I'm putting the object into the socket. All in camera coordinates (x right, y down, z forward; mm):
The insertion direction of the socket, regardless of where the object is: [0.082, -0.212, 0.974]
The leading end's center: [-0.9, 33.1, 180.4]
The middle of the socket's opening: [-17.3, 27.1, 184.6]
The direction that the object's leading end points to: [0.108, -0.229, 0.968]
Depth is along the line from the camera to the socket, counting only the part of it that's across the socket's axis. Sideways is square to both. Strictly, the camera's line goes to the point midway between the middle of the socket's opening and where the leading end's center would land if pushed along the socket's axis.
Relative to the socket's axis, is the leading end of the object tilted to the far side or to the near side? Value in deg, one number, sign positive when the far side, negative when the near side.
-1
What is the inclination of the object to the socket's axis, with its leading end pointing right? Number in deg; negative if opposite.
1
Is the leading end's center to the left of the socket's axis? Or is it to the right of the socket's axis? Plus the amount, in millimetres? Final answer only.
Right, 17.5 mm
